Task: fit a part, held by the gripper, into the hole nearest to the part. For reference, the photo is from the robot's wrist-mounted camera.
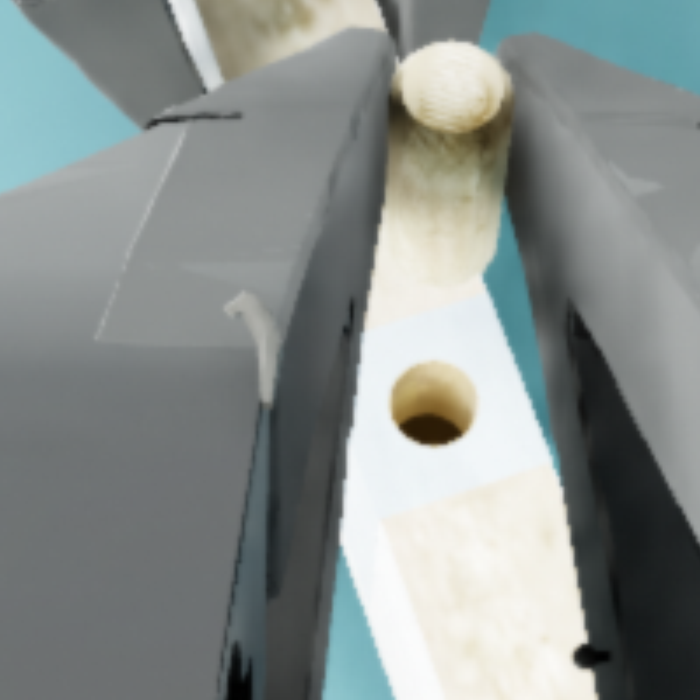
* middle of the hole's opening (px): (433, 403)
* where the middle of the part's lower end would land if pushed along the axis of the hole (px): (423, 428)
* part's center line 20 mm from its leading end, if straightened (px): (449, 139)
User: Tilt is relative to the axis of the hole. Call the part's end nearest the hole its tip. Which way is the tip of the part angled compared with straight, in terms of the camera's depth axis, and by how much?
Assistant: Toward the camera, 4°
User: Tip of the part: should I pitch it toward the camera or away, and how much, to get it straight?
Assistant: Away, 4°
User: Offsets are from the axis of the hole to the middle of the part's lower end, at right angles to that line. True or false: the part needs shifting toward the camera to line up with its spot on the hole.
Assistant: False
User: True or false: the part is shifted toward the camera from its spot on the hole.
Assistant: True
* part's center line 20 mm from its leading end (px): (450, 120)
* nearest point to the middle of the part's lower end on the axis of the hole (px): (452, 214)
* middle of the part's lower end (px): (440, 244)
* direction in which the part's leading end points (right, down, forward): [0.00, 0.39, 0.92]
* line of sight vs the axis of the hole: 16°
